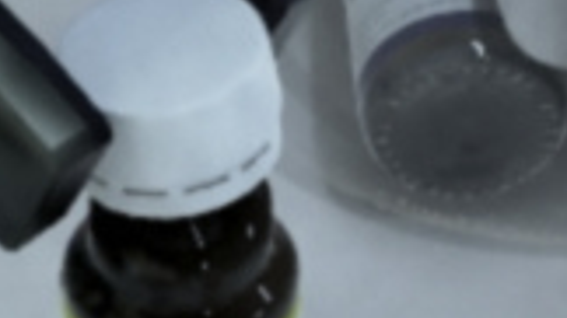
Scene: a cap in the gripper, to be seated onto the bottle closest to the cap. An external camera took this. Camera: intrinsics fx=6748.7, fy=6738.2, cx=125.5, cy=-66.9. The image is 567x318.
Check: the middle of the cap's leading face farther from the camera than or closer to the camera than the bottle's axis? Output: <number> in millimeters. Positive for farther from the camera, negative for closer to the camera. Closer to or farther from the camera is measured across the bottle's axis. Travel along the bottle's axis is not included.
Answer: 0.1
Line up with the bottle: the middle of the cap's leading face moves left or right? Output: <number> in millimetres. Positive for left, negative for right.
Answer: -0.2
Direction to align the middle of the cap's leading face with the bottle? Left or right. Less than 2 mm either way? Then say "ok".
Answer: ok
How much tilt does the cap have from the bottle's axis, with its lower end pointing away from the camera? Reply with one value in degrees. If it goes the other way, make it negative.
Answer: -4
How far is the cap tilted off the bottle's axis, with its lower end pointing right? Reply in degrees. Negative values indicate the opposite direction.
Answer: 8
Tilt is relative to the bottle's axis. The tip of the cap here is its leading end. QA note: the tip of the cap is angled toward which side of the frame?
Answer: Right
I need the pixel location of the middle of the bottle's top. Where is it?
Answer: (180,200)
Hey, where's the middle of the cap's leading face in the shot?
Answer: (178,151)
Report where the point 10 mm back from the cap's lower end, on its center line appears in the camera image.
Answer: (163,73)
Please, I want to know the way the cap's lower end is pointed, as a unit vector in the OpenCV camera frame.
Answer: [0.14, 0.78, 0.60]
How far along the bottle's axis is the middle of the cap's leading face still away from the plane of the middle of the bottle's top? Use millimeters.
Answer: 6.6 mm
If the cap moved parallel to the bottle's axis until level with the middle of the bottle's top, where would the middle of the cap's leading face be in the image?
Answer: (178,199)
